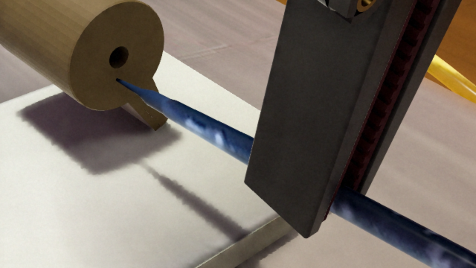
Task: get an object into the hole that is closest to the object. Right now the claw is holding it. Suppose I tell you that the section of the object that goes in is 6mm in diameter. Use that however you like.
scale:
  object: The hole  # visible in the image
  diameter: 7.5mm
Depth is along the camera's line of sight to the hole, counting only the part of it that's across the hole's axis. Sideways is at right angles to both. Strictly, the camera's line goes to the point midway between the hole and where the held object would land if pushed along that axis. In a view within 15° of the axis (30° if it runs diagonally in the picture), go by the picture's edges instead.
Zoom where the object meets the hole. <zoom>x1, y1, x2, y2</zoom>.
<zoom>80, 40, 180, 140</zoom>
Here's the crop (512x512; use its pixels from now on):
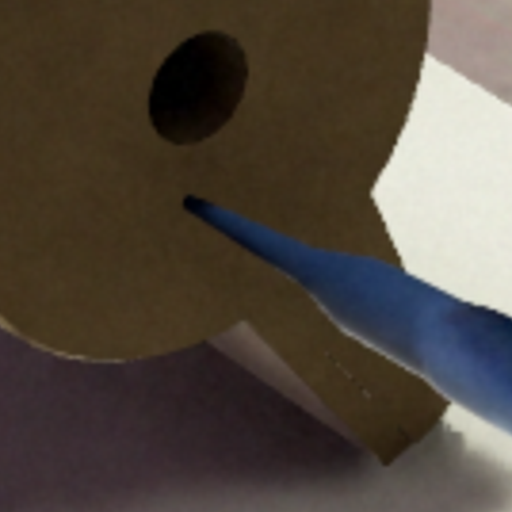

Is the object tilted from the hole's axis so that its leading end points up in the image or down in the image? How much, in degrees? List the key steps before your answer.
Leading end at (189, 202)
20 mm back along its center line: (396, 313)
If it were straight, that would be at (396, 341)
The difference has a component of 23.4 px up in the image
At about 17.06 px/mm, that's 23.4 / 17.06 = 1.4 mm
Its tail end leans asin(1.4 / 20) = 4° that way, so its leading end points down in the image
=> 4 deg down

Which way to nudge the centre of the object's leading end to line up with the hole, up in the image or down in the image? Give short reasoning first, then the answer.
Leading end at (189, 202), hole at (198, 88)
Gap along the axis ≈ 1.9 mm
Pushed straight in, it lands at (170, 189)
Its miss has a component of 100.4 px down in the image
Scale that way ≈ 16.26 px/mm
Offset = 100.4 / 16.26 = 6.2 mm
=> up

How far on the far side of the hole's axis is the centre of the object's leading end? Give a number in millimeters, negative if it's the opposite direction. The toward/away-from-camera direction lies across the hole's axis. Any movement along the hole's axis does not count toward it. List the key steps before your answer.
Leading end at (189, 202), hole at (198, 88)
Gap along the axis ≈ 1.9 mm
Pushed straight in, it lands at (170, 189)
Its miss has a component of 32.4 px away from the camera
Scale that way ≈ 11.48 px/mm
Offset = 32.4 / 11.48 = 2.8 mm
=> 2.8

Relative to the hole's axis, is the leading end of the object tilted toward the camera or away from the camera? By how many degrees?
4 deg away
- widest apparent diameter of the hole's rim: 124 px
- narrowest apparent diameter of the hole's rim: 87 px
